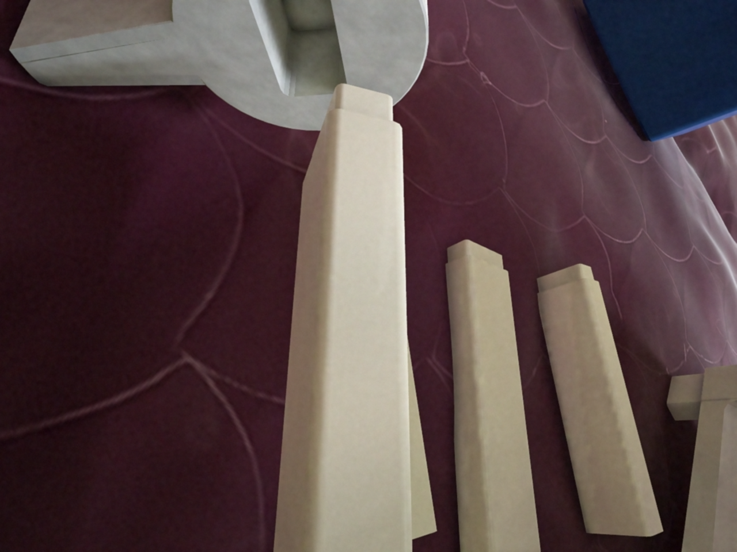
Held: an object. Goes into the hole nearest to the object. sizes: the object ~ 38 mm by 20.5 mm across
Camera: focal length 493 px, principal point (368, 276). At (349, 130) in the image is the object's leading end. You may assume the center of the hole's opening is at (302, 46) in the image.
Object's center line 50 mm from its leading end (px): (344, 282)
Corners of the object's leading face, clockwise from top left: (337, 81), (394, 96), (358, 168), (310, 158)
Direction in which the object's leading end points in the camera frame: [0.01, -0.91, 0.42]
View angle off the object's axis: 48.6°
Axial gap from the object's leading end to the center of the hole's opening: 28.9 mm
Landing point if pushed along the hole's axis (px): (351, 59)
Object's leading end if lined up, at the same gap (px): (295, 118)
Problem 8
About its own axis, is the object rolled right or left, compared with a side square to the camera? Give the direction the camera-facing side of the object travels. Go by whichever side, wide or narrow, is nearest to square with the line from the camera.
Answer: Right
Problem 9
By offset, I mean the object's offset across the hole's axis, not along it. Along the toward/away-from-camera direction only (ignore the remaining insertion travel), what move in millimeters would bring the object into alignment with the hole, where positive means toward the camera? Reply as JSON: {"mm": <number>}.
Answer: {"mm": 2.8}
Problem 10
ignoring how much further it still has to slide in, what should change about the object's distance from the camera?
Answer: make it closer
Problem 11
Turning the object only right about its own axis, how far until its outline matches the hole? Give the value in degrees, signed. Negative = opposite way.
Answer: -24.2
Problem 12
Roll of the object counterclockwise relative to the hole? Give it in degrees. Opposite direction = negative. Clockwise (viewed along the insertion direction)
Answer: -24.2
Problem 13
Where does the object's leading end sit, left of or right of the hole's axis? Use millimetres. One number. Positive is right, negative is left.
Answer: 15.8
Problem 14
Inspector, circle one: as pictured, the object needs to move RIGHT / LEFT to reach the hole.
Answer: Left
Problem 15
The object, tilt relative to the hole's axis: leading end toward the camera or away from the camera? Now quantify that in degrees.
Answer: Away, 0.6°
